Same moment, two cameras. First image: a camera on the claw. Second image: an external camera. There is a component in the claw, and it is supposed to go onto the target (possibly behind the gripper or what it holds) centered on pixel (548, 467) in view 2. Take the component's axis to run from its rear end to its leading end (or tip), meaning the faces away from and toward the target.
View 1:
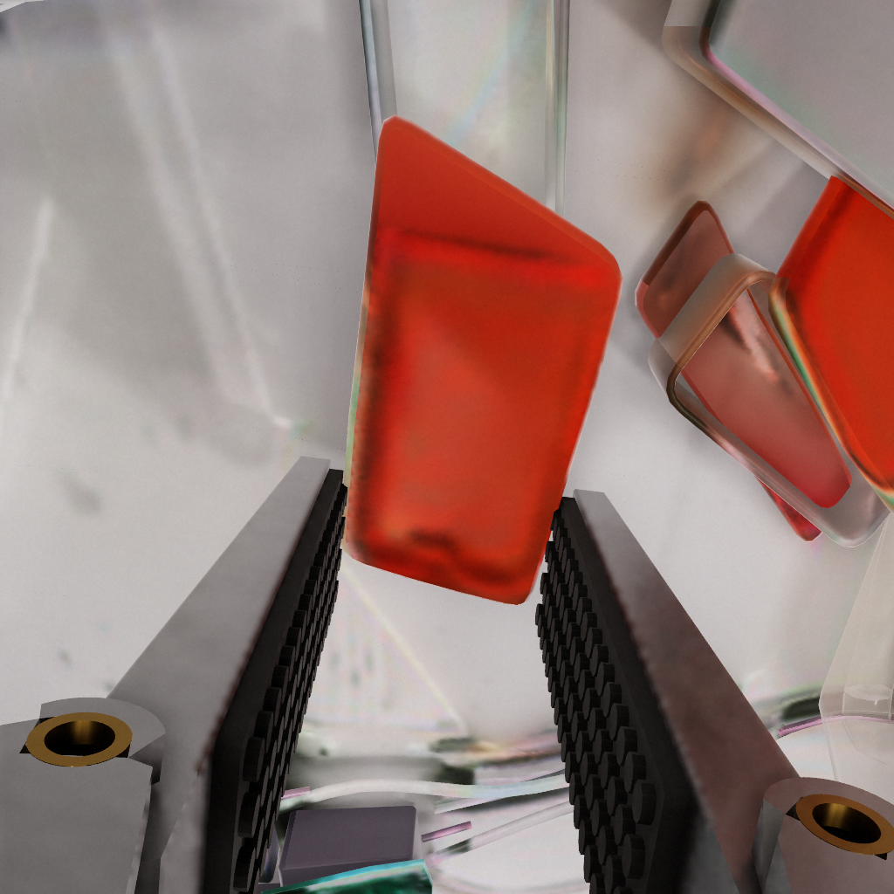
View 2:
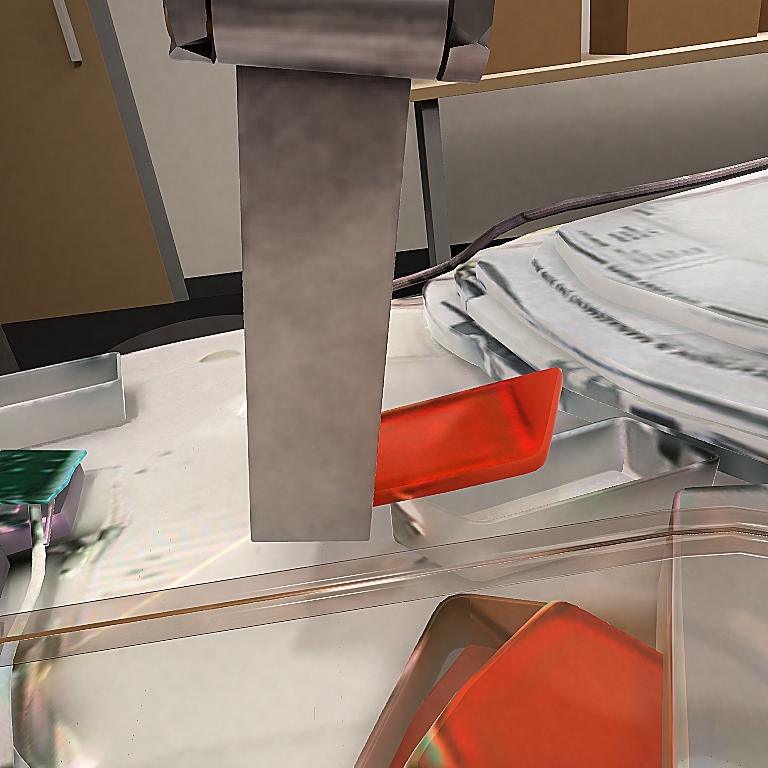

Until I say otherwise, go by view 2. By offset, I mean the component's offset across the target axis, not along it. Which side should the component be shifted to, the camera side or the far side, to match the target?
The far side, 10.1 mm.
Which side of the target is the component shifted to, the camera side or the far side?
The camera side, 10.1 mm.
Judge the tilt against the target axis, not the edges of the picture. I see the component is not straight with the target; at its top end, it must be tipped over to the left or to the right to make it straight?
It must be tipped to the right.
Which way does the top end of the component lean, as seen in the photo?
Left
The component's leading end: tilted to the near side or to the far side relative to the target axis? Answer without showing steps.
Far side
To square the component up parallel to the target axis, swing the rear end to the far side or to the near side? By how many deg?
Far side, 2°
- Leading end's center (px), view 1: [471, 385]
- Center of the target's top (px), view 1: [466, 153]
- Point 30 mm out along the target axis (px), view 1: [462, 204]
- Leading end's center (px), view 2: [428, 453]
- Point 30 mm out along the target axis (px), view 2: [546, 348]
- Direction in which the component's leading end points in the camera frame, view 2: [0.24, 0.85, 0.47]
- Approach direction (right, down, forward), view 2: [0.13, 0.88, 0.46]
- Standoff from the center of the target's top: 12.1 mm
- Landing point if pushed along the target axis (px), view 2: [433, 498]
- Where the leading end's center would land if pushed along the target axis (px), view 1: [472, 352]
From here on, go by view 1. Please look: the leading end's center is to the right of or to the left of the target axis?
Right
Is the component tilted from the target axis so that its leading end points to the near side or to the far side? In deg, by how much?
Near side, 7°
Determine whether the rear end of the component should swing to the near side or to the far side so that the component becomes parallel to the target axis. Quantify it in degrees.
Near side, 7°
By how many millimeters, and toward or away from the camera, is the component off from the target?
27.8 mm away from the camera.
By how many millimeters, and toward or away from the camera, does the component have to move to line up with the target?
27.8 mm toward the camera.
